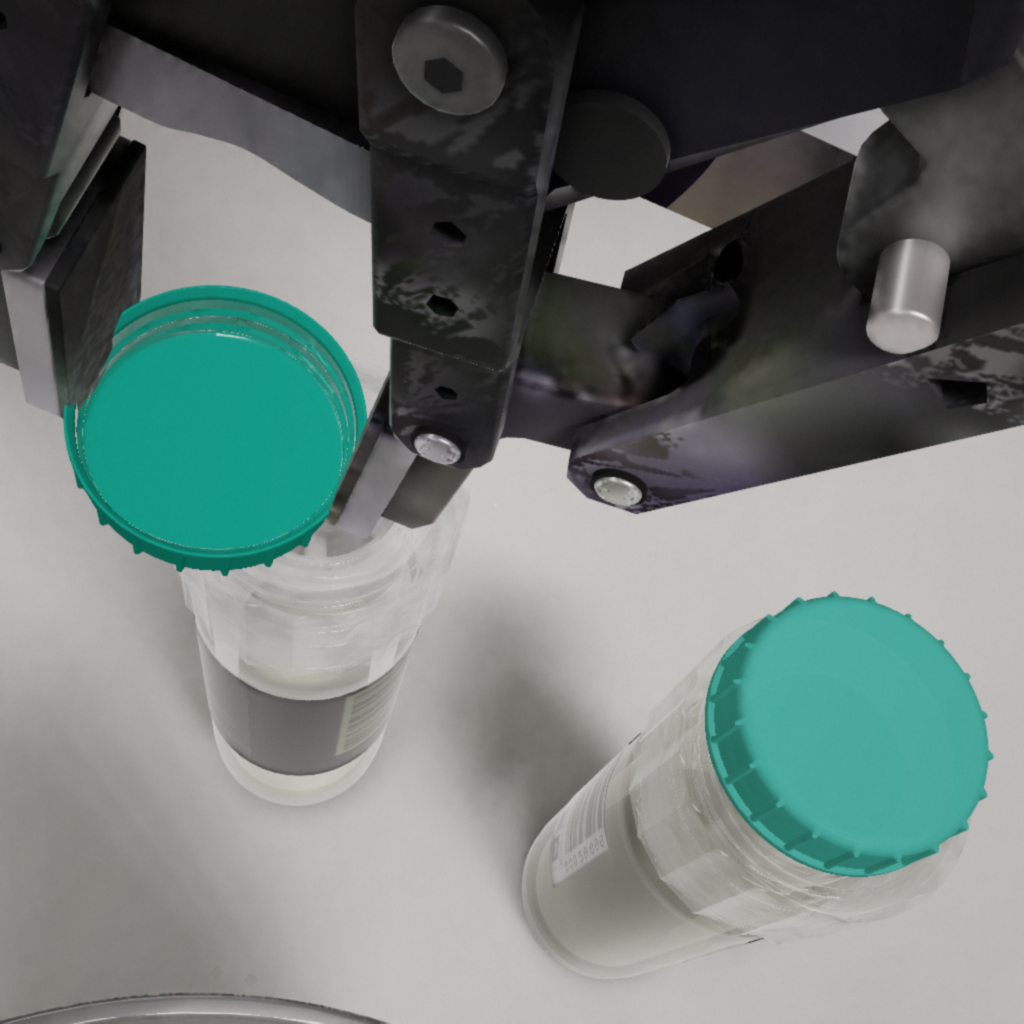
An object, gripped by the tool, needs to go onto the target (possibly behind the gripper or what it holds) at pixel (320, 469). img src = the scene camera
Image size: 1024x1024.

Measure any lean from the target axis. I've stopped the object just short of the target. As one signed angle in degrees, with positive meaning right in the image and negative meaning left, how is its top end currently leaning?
6°

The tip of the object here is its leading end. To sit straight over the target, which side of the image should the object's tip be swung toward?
Right

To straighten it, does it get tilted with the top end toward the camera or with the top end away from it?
Top away

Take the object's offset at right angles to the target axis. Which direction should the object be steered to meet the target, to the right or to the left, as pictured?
It should be steered to the right.

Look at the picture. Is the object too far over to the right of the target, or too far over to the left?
left

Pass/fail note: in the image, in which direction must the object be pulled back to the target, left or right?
Right
